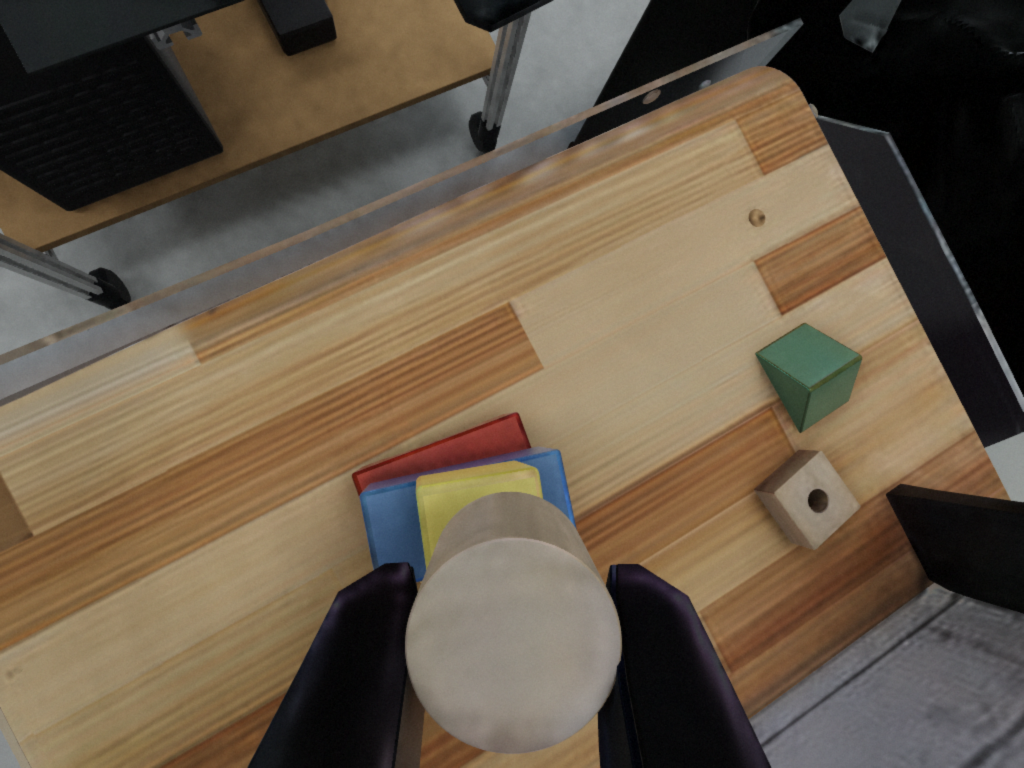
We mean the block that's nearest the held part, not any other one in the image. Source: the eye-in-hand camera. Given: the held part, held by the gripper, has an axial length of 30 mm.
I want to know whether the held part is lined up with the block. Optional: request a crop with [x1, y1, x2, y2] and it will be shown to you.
[330, 440, 620, 730]
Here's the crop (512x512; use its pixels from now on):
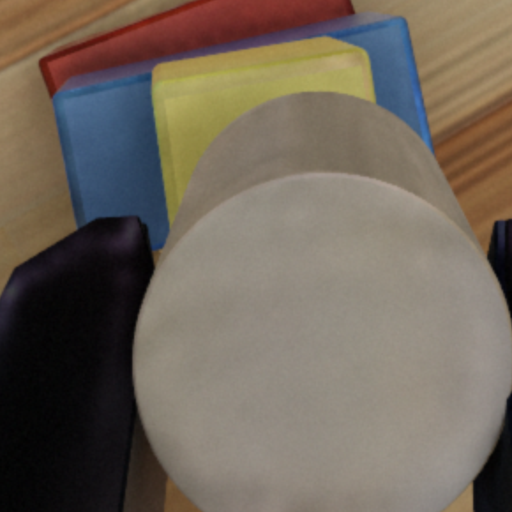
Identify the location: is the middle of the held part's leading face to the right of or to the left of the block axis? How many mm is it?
right, 1 mm
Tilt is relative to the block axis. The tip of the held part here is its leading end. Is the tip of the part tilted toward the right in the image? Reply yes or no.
yes
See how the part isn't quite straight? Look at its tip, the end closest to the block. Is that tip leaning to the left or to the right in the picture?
Right
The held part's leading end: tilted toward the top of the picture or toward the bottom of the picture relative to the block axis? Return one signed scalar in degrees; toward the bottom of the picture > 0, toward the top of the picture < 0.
-5
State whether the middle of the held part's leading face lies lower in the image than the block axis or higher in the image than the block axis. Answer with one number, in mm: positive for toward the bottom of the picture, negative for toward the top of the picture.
0
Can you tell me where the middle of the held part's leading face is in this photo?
[317, 225]
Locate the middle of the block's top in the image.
[277, 172]
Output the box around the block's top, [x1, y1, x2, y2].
[149, 48, 401, 303]
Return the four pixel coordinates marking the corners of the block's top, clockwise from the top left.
[149, 85], [370, 48], [401, 257], [179, 303]
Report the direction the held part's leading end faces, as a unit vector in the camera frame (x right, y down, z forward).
[-0.02, -0.01, 1.00]
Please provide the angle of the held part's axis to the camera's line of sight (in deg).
19°
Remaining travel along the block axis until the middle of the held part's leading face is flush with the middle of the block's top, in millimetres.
Unclear from nearly end-on: roughly 18 to 32 mm. A side view would settle it.
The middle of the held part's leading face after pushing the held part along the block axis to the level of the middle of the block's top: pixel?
[281, 169]
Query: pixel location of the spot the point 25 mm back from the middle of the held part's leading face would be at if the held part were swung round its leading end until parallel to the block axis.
[369, 305]
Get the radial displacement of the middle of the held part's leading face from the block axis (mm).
1 mm
